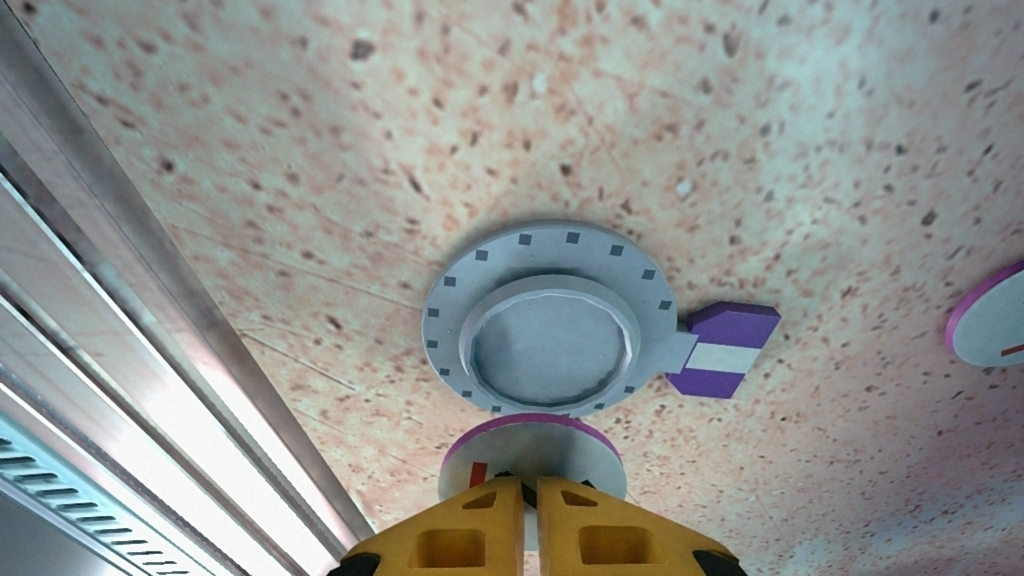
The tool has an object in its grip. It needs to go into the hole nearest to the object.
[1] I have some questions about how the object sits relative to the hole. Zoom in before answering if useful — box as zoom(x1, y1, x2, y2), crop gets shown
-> zoom(340, 136, 780, 576)
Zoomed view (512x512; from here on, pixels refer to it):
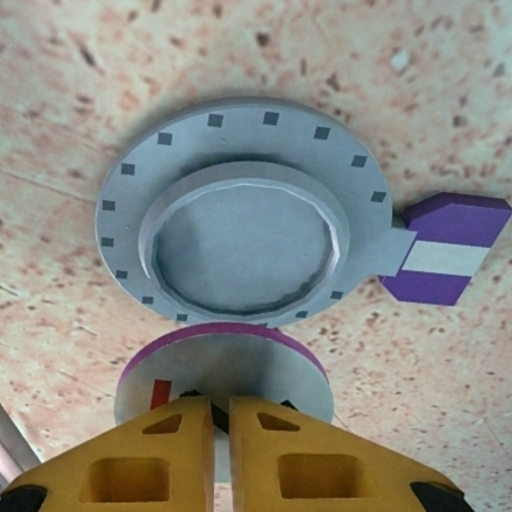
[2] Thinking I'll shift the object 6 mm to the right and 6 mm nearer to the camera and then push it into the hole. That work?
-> No. Tilt the object's back end 8° further from the camera, pivoting on its leading end. Then make that move, and guide it straight in.
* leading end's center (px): (222, 401)
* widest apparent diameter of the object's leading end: 213 px
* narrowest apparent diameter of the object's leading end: 147 px
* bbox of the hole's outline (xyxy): [154, 187, 336, 319]
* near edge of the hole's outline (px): (241, 185)
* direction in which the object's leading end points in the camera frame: [0.00, -0.45, 0.89]
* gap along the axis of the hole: 31 mm
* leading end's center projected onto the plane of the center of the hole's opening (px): (218, 279)
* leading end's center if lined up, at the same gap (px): (256, 380)
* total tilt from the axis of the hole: 8°
